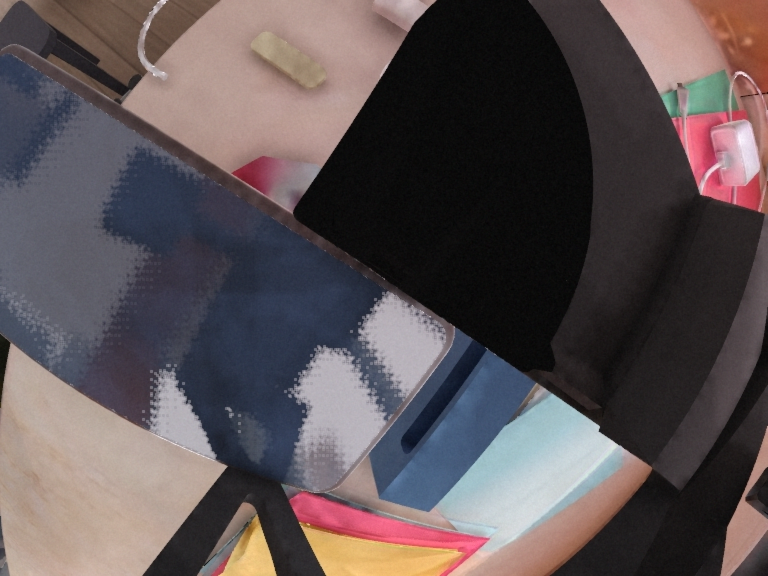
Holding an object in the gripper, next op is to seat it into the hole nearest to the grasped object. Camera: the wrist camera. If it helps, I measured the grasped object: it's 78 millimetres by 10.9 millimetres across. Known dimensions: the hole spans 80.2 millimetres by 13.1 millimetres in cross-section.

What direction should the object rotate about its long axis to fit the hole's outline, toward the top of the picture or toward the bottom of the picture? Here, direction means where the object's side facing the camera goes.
Up

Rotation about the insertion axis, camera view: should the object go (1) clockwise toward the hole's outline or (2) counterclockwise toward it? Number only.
2

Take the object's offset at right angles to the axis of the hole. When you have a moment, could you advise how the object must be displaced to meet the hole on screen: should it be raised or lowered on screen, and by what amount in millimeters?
Raised, 23.8 mm

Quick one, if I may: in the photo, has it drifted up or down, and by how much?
Down, 23.8 mm

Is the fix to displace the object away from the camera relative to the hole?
Yes

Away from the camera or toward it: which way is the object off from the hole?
toward

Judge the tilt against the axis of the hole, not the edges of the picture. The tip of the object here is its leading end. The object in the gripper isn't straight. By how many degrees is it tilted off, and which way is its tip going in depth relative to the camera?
9°, tip away from the camera

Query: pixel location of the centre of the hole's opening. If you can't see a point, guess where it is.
(455,379)

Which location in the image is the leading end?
(389,418)

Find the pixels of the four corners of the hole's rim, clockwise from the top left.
(500,297), (516,304), (405,457), (399,440)

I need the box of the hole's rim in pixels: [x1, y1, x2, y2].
[399, 297, 516, 457]

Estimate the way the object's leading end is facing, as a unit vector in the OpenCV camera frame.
[0.77, 0.49, 0.41]

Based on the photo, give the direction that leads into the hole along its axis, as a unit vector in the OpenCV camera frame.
[0.82, 0.51, 0.26]

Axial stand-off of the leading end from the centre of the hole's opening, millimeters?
29.7 mm

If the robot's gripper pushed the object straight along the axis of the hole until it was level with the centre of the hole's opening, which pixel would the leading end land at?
(454,445)

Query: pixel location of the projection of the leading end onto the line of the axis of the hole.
(399,349)
